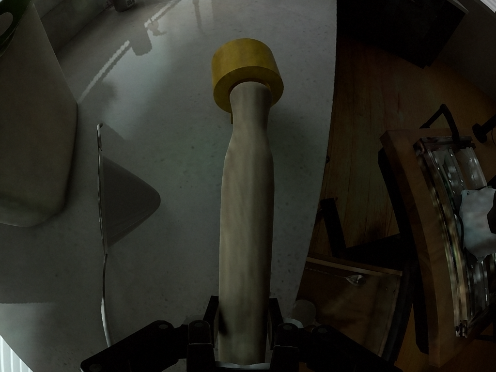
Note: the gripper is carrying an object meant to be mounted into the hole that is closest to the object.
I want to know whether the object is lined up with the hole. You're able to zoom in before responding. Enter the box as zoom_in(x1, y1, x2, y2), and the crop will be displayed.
zoom_in(160, 20, 390, 250)
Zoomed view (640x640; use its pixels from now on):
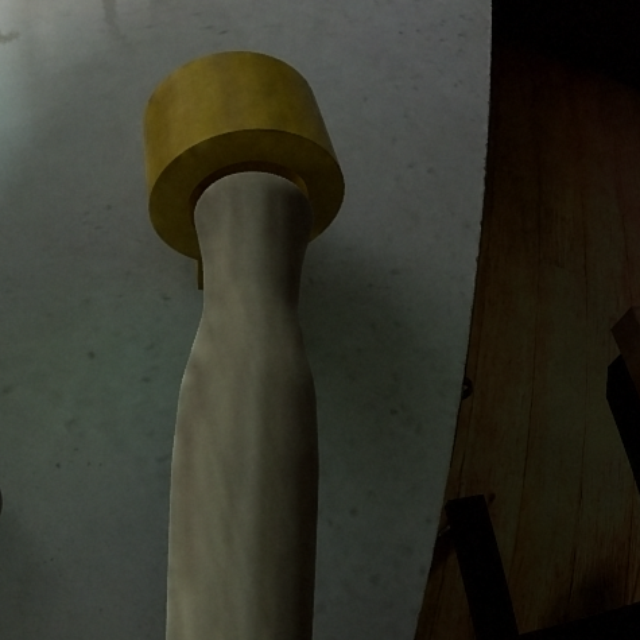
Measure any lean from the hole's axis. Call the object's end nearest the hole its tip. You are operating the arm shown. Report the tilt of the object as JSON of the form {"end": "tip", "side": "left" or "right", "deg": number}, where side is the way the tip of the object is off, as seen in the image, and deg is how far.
{"end": "tip", "side": "right", "deg": 11}
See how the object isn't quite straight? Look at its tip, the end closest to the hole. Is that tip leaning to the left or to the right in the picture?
Right
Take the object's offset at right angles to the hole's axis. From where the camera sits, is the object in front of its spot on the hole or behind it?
in front
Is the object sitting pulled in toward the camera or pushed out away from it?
Pulled in toward the camera, 13.6 mm.
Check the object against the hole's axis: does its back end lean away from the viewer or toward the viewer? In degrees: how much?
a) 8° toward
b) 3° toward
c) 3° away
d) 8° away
c
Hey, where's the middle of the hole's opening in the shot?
(248, 205)
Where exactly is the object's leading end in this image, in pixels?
(254, 204)
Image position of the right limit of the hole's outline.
(308, 194)
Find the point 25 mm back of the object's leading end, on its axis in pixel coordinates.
(252, 266)
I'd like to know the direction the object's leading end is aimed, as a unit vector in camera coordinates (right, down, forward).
[0.03, -0.96, 0.28]
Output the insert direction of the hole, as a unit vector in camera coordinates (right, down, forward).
[-0.14, -0.93, 0.35]
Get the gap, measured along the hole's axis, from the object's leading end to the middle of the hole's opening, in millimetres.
12.9
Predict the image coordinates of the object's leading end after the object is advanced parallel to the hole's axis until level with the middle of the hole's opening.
(248, 177)
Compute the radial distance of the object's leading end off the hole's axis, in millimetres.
13.8
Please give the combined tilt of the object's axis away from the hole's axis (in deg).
11
